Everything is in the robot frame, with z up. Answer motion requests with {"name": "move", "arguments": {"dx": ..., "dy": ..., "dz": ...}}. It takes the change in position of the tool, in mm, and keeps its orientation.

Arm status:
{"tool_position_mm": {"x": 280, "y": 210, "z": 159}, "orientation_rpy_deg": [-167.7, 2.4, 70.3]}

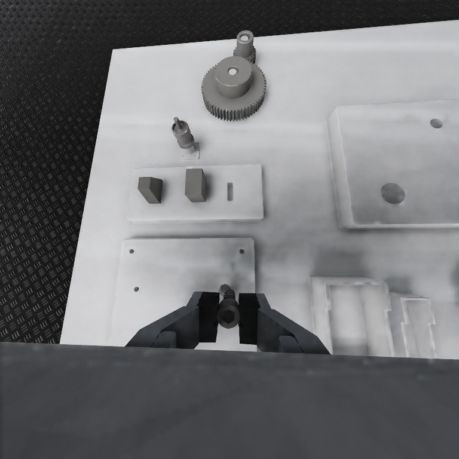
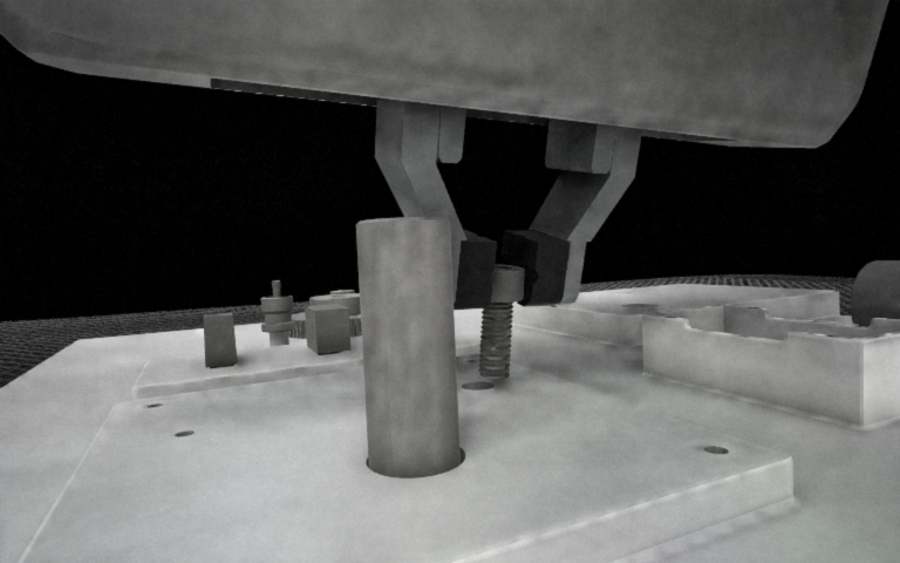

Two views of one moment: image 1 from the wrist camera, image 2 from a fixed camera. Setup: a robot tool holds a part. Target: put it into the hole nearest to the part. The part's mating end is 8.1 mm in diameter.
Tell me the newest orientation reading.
[-167.7, 2.4, 70.3]

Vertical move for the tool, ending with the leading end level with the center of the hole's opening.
{"name": "move", "arguments": {"dx": 0, "dy": 0, "dz": -3}}

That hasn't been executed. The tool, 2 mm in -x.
{"name": "move", "arguments": {"dx": -2, "dy": 0, "dz": 0}}
